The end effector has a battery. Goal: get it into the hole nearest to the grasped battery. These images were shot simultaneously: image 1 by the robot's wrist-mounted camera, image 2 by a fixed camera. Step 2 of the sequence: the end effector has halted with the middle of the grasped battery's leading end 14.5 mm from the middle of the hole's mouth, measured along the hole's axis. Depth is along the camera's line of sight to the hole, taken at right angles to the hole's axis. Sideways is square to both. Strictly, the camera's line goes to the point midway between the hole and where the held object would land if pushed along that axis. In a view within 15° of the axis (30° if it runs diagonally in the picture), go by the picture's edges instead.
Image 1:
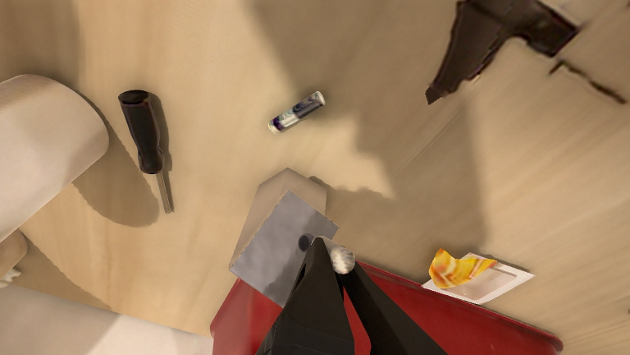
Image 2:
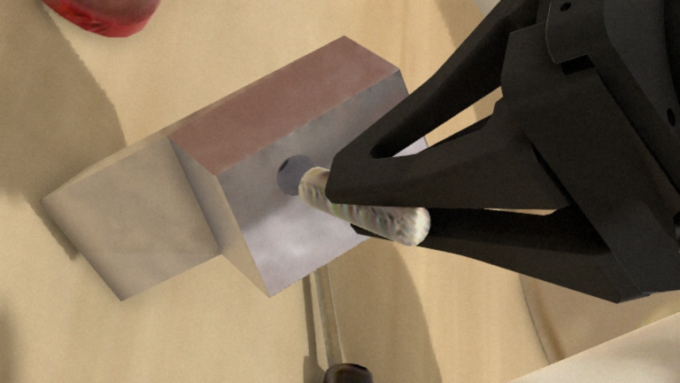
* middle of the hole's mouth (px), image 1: (307, 242)
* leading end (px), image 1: (319, 244)
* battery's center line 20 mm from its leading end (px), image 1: (328, 251)
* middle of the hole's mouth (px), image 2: (296, 175)
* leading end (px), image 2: (312, 185)
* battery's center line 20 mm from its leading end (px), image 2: (356, 203)
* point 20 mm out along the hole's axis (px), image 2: (329, 200)
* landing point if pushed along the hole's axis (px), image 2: (288, 167)
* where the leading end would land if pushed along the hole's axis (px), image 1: (312, 244)

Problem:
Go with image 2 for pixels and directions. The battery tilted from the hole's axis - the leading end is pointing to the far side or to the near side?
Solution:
near side
